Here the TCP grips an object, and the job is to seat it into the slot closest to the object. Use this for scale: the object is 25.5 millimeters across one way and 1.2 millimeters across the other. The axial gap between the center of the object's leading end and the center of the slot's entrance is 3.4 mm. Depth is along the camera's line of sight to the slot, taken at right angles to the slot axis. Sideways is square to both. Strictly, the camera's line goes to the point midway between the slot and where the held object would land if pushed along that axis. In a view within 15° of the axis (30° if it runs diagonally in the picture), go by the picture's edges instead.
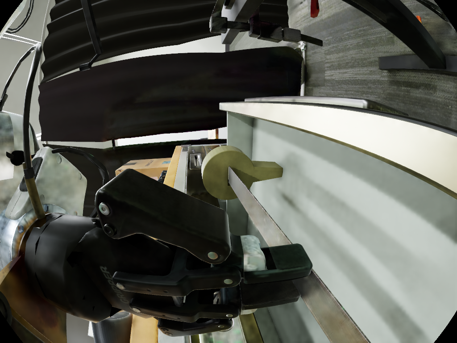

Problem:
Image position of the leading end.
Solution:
(229, 174)
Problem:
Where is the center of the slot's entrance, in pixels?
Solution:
(229, 176)
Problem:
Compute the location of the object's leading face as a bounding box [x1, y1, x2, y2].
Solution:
[228, 165, 229, 182]
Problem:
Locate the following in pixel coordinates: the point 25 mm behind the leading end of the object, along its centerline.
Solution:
(233, 180)
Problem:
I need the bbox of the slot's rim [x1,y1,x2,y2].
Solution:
[227, 167, 231, 185]
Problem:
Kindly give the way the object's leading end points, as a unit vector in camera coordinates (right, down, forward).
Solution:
[-0.23, -0.32, 0.92]
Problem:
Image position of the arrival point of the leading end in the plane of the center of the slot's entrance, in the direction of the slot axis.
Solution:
(228, 173)
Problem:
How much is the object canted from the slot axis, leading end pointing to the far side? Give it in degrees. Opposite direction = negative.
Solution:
1
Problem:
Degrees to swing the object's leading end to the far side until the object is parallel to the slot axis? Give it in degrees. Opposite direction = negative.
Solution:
-1
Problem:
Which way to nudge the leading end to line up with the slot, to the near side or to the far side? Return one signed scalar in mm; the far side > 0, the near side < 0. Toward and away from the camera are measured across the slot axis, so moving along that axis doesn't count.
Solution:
5
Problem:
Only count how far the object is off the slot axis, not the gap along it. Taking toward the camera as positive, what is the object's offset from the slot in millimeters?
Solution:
5 mm
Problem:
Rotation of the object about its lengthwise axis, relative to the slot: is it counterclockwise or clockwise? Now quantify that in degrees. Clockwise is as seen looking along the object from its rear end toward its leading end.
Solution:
2° clockwise
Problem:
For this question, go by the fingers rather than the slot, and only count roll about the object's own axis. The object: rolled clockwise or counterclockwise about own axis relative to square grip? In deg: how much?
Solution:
2° clockwise
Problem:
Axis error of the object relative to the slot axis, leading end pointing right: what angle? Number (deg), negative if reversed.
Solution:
-3
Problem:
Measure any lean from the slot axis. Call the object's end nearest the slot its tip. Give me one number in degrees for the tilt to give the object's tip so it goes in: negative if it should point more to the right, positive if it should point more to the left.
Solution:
-3°
